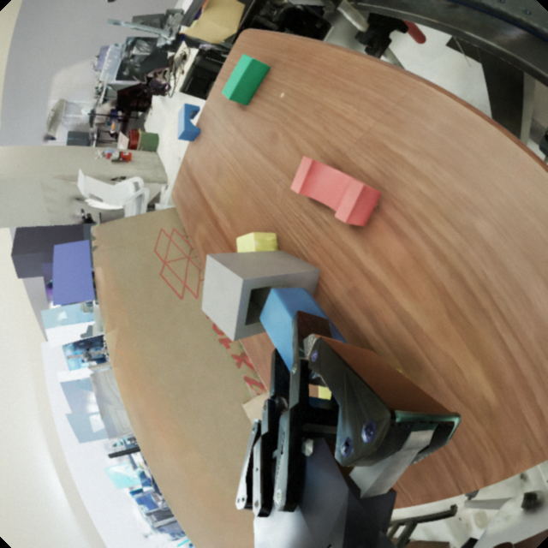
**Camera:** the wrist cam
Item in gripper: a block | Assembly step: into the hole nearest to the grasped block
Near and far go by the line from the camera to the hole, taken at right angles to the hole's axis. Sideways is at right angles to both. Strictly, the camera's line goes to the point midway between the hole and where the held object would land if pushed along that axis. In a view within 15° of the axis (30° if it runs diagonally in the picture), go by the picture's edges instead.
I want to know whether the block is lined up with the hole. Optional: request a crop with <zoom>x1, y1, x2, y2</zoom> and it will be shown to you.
<zoom>220, 250, 320, 350</zoom>
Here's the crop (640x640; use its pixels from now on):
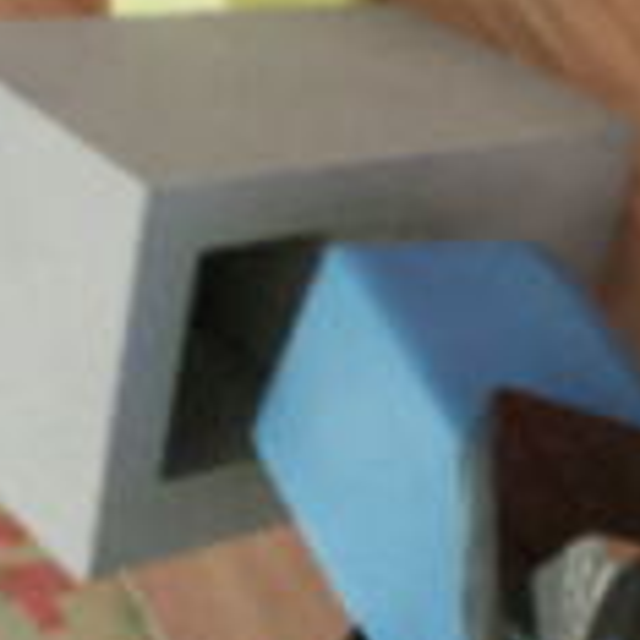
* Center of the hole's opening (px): [281, 349]
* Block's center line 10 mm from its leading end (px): [436, 395]
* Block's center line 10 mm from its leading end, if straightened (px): [457, 374]
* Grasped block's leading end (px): [395, 334]
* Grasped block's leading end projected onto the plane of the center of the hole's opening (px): [330, 290]
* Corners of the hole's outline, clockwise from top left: [197, 250], [401, 217], [352, 432], [158, 484]

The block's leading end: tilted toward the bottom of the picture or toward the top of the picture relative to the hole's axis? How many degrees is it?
18° up
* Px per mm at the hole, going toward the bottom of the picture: 8.7

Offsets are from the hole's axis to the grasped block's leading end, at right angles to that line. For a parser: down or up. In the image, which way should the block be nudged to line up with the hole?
down

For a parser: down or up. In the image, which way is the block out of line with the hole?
up
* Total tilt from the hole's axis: 18°
